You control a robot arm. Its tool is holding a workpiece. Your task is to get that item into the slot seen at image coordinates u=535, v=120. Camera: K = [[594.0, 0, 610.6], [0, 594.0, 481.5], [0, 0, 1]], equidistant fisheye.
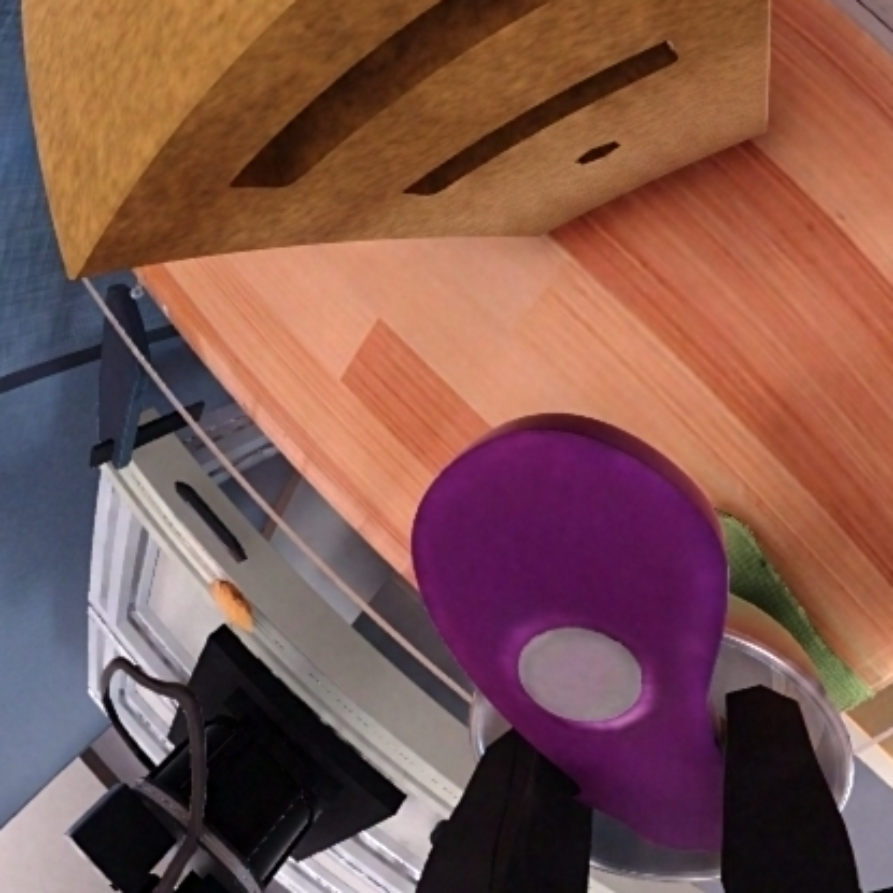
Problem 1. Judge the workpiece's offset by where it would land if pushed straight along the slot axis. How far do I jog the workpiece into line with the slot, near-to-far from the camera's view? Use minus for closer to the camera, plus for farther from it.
+9.8 mm
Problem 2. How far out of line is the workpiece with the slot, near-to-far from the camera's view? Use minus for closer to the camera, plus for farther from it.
-9.8 mm
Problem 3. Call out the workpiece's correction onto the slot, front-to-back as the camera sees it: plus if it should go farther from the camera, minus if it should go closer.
+9.8 mm
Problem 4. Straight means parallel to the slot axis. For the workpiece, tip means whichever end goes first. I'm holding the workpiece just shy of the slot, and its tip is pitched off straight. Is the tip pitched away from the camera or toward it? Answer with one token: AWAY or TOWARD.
TOWARD
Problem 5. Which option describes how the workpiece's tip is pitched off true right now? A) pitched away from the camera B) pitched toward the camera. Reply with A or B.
B
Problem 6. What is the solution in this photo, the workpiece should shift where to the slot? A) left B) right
B
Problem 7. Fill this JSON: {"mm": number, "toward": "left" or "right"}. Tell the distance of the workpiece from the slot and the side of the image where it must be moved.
{"mm": 22.6, "toward": "right"}
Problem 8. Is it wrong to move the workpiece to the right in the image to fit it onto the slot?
No
